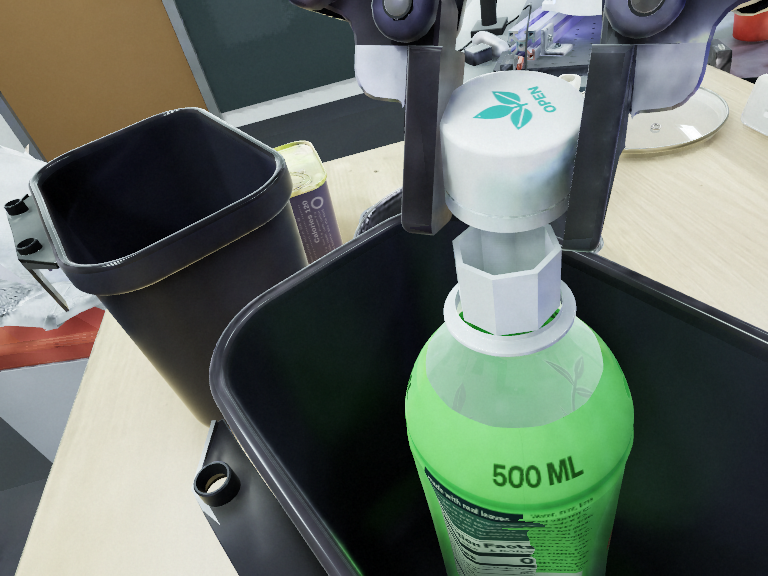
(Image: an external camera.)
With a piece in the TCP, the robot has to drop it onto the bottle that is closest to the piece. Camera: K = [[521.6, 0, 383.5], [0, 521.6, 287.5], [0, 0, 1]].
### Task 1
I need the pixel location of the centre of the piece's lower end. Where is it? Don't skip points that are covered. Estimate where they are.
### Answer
(508, 187)
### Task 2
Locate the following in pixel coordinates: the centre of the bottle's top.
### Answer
(504, 244)
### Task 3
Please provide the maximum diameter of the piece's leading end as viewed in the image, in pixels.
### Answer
132 px
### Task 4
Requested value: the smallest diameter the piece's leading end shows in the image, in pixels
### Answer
85 px
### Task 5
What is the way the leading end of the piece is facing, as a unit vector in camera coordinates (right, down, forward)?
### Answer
[0.16, 0.63, 0.76]
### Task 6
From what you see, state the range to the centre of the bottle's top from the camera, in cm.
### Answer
12.2 cm
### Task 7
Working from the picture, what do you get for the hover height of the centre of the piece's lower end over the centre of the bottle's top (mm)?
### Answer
8.4 mm
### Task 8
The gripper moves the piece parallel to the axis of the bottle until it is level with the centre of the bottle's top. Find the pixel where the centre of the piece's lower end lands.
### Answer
(509, 218)
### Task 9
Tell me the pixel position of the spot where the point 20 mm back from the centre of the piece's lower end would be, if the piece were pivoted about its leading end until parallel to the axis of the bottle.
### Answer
(504, 103)
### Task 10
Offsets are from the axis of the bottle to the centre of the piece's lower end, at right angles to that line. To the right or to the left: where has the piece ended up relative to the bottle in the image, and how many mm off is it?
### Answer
To the right, 1.4 mm
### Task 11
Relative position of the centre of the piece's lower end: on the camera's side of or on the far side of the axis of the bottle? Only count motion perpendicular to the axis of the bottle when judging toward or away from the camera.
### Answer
far side
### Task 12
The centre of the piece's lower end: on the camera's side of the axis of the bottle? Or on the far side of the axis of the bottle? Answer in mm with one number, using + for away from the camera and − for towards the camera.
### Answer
10.5
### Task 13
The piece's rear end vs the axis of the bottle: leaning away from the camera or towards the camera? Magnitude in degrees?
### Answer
towards, 10°
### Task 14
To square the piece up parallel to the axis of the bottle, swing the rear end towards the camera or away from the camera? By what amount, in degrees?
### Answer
away, 10°
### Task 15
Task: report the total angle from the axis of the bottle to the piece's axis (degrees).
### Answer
10°
